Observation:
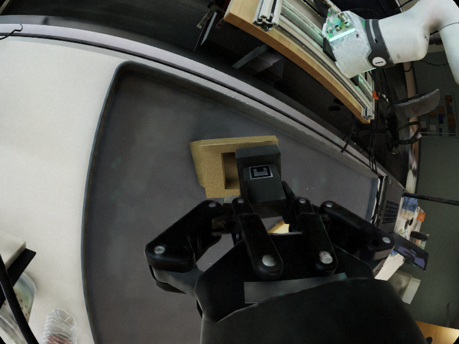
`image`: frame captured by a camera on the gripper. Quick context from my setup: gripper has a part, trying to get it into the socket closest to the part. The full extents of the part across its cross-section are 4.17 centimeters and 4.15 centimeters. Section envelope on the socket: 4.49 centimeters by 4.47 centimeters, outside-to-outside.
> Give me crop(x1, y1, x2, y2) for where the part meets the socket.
crop(220, 90, 330, 200)
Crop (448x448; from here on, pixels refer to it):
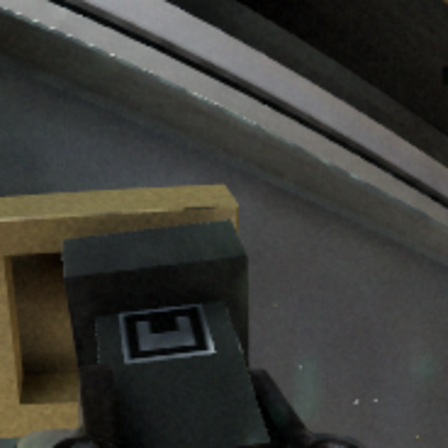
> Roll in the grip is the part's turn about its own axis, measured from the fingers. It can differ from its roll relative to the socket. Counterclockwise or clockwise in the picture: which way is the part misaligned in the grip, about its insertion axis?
counterclockwise
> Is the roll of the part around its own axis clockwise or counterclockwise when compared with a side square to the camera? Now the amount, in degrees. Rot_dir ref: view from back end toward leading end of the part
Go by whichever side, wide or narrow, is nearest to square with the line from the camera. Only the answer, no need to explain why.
Clockwise, 5°
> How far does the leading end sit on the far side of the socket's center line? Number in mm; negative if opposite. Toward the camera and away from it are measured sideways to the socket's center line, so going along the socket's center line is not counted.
-8.8
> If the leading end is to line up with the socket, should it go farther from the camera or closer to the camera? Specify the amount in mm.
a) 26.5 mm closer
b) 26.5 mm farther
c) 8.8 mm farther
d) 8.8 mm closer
c
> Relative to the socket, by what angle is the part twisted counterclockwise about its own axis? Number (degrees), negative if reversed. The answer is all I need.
+4
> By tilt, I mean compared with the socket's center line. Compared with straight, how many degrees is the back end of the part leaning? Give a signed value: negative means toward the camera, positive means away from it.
+8°
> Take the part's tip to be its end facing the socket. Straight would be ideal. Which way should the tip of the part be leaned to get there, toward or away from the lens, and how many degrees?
Away from the lens, 8°
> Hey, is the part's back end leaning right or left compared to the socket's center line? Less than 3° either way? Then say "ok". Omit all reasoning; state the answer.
ok
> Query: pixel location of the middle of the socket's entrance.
(94, 329)
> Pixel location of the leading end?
(154, 300)
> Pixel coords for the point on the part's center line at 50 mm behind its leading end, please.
(179, 429)
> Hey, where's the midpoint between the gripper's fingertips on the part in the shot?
(170, 402)
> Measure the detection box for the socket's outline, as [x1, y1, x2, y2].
[3, 245, 177, 405]
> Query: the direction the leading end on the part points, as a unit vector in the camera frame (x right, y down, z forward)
[0.02, -0.56, 0.83]
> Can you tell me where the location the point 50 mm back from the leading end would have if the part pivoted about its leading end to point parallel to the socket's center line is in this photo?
(177, 400)
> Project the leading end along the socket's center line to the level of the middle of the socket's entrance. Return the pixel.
(152, 290)
